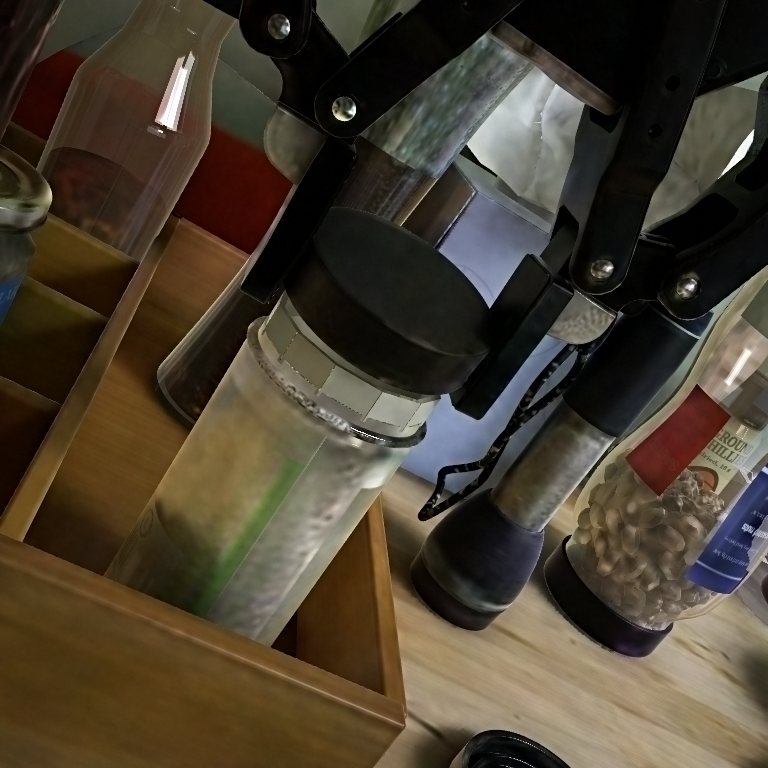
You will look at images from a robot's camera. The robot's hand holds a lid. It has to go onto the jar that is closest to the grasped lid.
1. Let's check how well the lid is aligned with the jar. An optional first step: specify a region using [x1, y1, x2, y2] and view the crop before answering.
[210, 190, 570, 550]
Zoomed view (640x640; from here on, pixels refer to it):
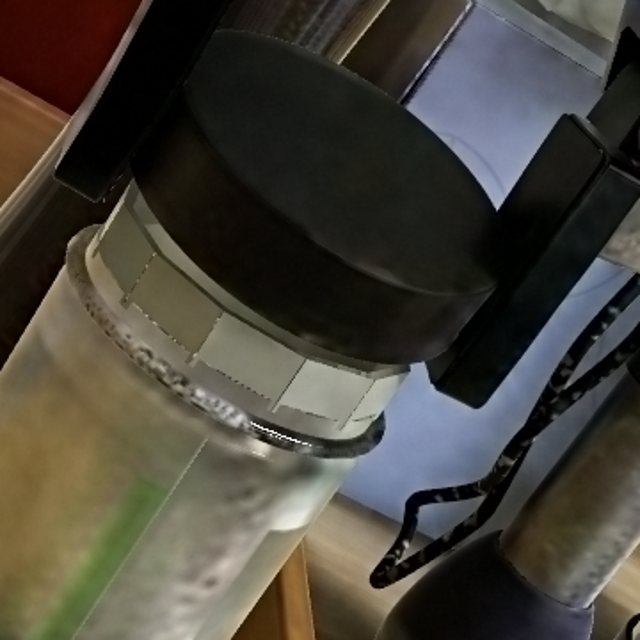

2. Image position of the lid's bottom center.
(298, 224)

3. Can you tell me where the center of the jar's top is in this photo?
(271, 273)

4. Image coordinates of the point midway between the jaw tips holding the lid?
(260, 292)

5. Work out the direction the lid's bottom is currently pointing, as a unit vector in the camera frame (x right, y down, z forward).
[-0.52, 0.69, 0.50]

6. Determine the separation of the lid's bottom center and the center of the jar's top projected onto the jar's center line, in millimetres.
7.3 mm

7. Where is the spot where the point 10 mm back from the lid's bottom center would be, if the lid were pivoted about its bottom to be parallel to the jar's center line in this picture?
(339, 161)

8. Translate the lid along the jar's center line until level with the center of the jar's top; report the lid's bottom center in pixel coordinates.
(269, 269)

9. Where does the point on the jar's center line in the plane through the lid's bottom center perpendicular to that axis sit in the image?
(300, 228)

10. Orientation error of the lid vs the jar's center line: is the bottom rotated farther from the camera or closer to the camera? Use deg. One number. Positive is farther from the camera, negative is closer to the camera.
+11.0

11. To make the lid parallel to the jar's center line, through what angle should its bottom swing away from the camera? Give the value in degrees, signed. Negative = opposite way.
-11.0

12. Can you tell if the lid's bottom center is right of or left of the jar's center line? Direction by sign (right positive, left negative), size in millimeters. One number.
-0.5

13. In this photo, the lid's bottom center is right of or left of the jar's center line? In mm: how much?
Left, 0.5 mm
